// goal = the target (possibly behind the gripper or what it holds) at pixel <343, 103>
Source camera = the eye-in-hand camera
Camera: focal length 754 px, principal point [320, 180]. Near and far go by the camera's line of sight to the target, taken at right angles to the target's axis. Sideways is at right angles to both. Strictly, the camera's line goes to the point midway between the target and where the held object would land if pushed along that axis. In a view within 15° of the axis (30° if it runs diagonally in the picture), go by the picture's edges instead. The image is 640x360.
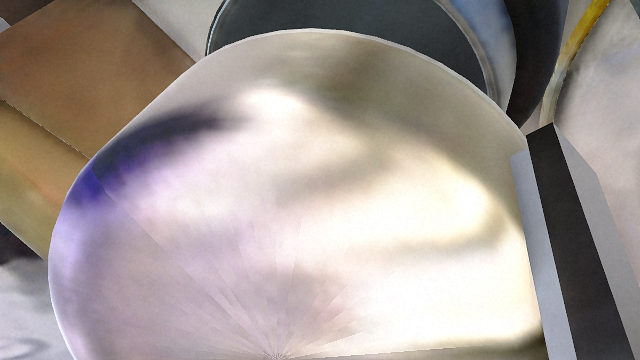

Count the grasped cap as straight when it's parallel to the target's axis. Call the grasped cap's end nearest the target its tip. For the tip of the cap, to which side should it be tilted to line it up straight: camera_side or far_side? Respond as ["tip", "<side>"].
["tip", "camera_side"]
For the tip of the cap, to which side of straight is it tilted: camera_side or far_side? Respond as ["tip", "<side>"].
["tip", "far_side"]
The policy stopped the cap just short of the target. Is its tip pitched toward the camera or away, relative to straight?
Its tip is pitched away from the camera.
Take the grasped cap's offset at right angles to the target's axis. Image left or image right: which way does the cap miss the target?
Image right
